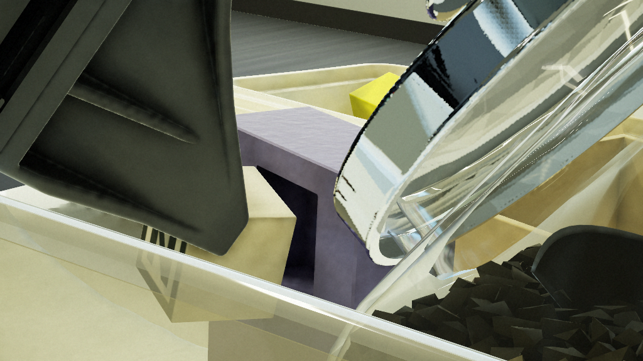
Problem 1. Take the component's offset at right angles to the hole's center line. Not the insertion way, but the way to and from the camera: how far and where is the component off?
2.2 mm too far from the camera

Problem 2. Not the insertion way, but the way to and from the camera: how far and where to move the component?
2.2 mm closer to the camera

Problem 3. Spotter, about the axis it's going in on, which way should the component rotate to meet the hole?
Counterclockwise

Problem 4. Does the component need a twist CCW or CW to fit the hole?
It needs a 12° twist CCW.

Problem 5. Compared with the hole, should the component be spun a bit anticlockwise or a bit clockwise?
anticlockwise

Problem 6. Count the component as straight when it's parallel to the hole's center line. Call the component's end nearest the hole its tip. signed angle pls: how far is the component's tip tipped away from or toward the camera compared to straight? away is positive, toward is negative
-5°

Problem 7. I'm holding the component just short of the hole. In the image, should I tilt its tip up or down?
Up

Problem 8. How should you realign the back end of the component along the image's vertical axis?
Tilt it down

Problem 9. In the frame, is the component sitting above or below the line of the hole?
Below

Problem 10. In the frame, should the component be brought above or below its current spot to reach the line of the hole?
Above

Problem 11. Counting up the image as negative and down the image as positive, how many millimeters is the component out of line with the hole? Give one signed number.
+0.7 mm
